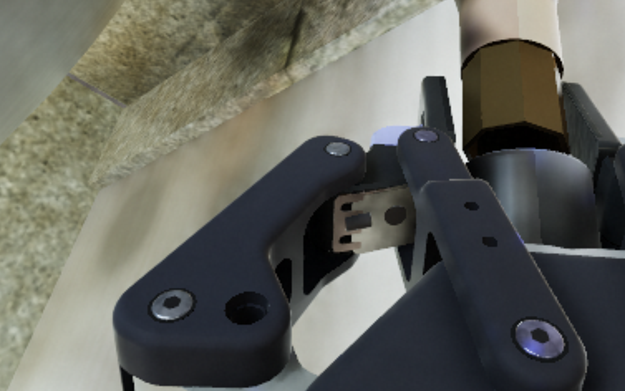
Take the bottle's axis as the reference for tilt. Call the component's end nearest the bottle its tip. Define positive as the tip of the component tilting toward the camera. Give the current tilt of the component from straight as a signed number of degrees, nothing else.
9
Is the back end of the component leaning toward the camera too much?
No
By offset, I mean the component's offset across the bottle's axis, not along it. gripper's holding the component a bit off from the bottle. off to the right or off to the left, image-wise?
to the right
